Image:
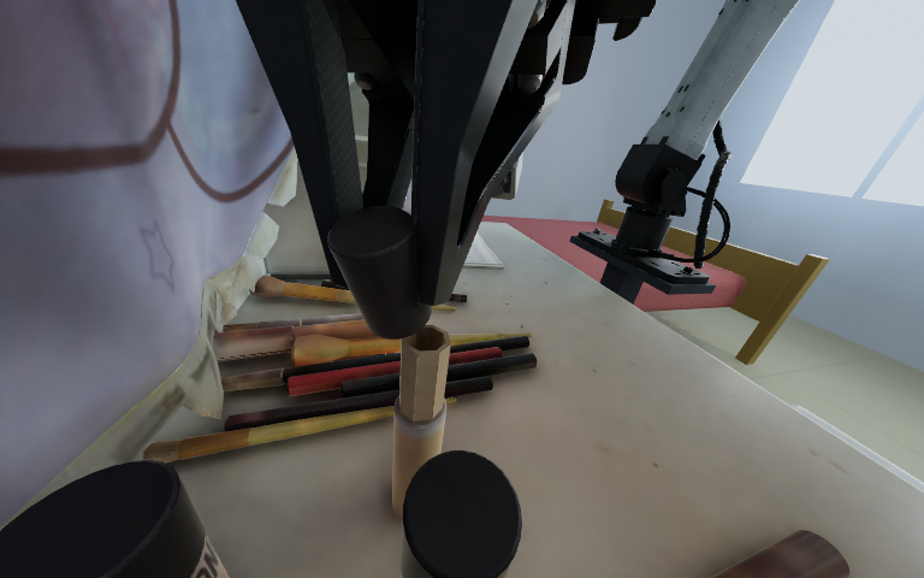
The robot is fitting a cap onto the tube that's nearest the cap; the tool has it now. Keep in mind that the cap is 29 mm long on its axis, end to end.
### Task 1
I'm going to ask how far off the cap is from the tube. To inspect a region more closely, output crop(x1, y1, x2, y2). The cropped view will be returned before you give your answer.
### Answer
crop(320, 190, 550, 420)
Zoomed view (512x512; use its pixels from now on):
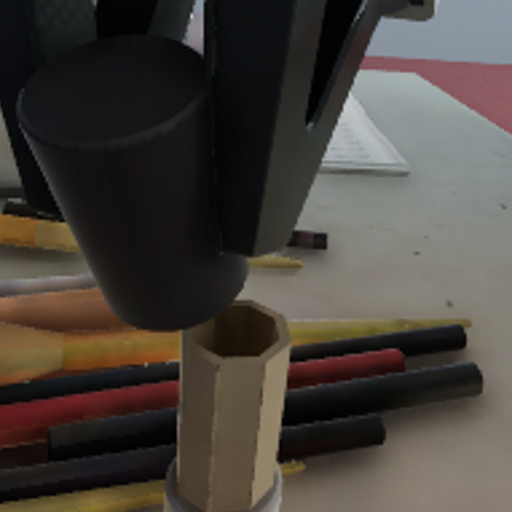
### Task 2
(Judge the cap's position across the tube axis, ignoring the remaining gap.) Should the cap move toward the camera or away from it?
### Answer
toward
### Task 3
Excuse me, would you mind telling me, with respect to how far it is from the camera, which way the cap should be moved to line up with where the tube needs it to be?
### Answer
Nearer the camera
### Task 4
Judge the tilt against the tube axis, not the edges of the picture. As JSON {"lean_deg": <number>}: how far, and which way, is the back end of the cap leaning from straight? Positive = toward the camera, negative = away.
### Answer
{"lean_deg": 20}
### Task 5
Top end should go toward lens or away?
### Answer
away
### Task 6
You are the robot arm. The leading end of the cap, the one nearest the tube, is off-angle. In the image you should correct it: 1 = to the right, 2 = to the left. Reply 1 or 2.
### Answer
2
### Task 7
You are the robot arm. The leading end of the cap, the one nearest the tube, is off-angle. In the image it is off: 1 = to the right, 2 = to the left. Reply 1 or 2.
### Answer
1
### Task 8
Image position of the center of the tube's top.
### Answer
[236, 330]
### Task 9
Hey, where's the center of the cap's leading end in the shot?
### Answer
[177, 273]
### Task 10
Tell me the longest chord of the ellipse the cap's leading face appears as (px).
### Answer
149 px
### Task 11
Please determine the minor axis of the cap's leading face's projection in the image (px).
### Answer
110 px
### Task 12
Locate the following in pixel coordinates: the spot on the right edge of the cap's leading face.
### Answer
[250, 267]
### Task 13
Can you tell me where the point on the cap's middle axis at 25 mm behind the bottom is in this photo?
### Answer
[125, 116]
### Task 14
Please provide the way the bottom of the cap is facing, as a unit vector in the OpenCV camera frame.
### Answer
[0.04, 0.68, 0.73]
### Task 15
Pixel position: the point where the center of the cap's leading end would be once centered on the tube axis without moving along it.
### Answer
[239, 298]
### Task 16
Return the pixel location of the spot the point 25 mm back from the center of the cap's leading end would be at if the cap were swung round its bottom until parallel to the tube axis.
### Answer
[183, 80]
